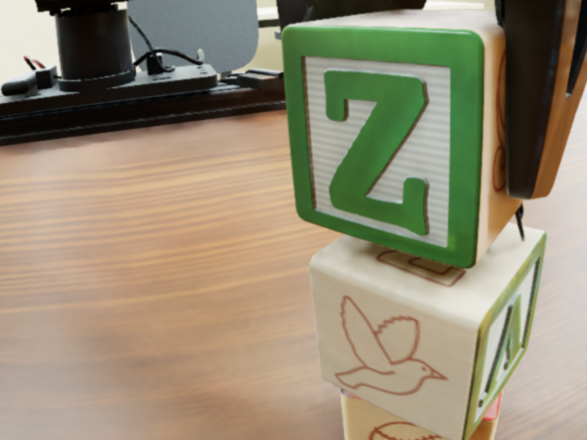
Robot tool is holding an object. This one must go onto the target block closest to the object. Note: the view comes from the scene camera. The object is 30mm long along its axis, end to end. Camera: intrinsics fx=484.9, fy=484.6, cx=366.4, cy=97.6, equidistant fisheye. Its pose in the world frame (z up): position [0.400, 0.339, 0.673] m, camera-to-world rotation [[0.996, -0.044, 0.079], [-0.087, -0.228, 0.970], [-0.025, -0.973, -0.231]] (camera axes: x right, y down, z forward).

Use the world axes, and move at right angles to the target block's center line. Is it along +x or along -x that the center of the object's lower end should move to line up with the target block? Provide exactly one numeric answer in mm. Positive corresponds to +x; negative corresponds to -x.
+1.4
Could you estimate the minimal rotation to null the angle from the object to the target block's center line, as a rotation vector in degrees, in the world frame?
[0, 1, 0]
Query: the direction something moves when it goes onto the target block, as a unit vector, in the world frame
[0.00, 0.00, -1.00]
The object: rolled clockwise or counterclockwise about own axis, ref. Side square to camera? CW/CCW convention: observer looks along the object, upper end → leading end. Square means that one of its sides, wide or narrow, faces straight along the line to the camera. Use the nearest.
clockwise
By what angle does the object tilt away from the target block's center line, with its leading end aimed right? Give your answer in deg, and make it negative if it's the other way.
+0.7
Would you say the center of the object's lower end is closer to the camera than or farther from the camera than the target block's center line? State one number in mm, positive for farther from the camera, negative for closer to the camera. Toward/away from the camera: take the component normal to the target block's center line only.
+1.7
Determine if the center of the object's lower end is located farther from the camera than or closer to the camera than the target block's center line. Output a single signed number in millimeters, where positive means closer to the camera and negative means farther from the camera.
-1.7
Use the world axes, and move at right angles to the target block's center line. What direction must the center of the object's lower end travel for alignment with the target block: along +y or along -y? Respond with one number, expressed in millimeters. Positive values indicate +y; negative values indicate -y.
-2.1
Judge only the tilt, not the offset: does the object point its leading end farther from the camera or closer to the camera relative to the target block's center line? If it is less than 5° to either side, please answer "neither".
neither
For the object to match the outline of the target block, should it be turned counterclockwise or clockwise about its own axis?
clockwise
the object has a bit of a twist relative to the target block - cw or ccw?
ccw
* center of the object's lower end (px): (425, 204)
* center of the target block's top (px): (435, 244)
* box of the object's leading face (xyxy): [295, 160, 538, 274]
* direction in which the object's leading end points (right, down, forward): [0.04, 0.97, 0.24]
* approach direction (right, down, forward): [0.02, 0.97, 0.23]
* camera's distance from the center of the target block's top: 8.2 cm
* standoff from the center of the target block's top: 6.6 mm
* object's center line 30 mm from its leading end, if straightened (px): (426, 19)
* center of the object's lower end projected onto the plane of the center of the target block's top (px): (424, 239)
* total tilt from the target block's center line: 0.9°
